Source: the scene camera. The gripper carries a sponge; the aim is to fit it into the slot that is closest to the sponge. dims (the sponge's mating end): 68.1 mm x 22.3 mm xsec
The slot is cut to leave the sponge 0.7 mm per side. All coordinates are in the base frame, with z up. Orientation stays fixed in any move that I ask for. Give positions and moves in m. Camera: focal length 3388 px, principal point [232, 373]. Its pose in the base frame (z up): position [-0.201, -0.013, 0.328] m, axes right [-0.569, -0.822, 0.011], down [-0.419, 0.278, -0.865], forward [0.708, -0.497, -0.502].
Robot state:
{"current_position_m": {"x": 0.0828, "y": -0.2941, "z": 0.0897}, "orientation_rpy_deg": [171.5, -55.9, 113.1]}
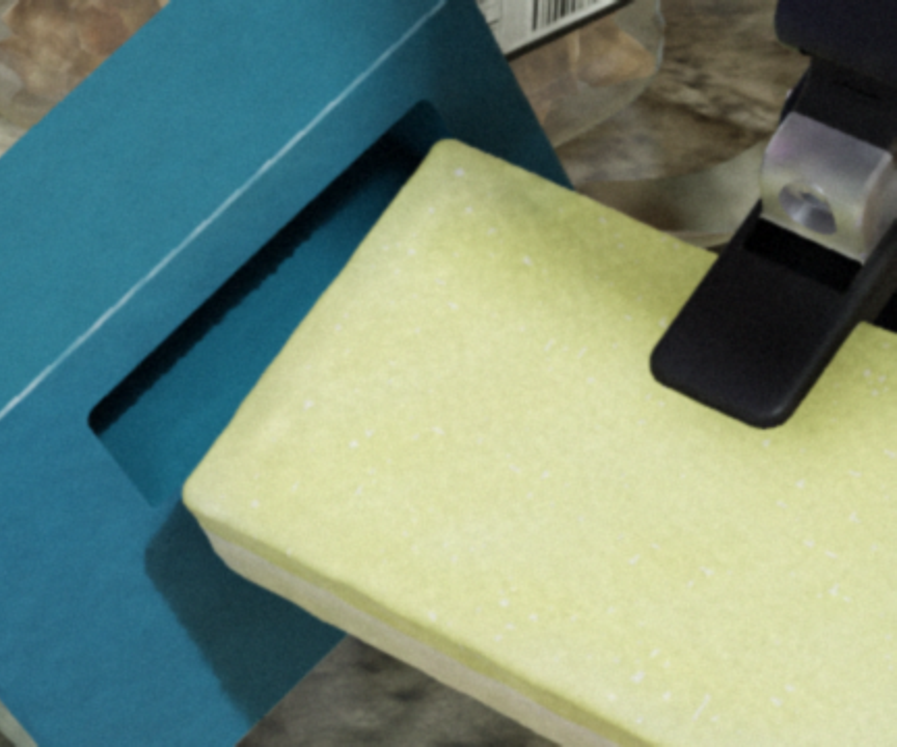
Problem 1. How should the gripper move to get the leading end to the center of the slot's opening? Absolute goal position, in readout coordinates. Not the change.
{"x": 0.0943, "y": -0.2955, "z": 0.0908}
